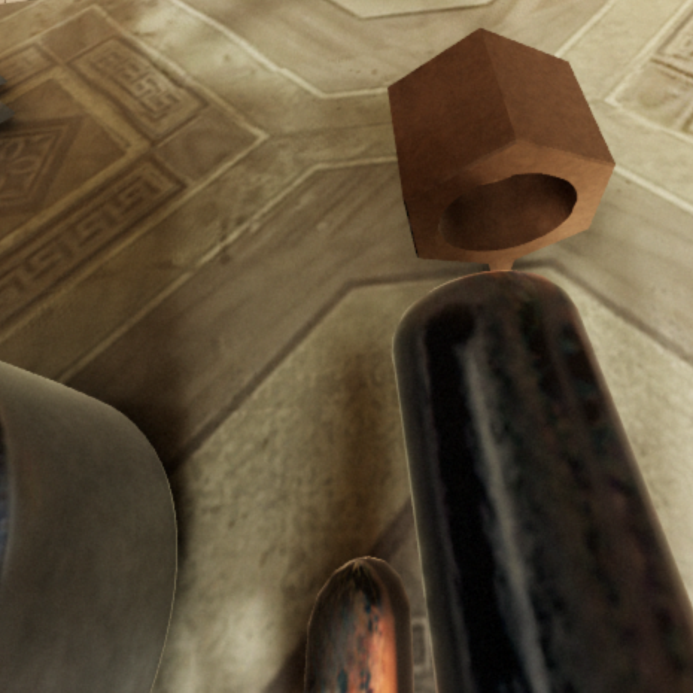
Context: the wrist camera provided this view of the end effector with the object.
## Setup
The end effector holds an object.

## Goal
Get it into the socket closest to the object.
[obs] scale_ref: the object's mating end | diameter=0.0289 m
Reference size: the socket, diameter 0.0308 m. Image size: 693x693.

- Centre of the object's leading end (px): [476, 298]
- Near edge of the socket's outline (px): [501, 176]
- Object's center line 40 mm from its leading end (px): [553, 624]
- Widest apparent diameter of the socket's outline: 143 px
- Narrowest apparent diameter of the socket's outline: 70 px
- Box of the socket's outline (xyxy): [438, 173, 577, 251]
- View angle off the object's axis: 67 degrees
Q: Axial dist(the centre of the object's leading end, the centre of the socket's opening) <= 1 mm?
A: No
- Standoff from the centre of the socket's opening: 23.6 mm
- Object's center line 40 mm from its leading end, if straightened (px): [546, 623]
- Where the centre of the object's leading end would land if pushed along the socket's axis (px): [451, 180]
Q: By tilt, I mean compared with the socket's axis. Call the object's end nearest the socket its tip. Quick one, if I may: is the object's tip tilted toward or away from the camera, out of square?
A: Away
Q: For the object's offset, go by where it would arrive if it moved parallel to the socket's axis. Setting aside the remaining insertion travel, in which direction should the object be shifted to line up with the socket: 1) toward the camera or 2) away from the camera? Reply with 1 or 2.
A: 2
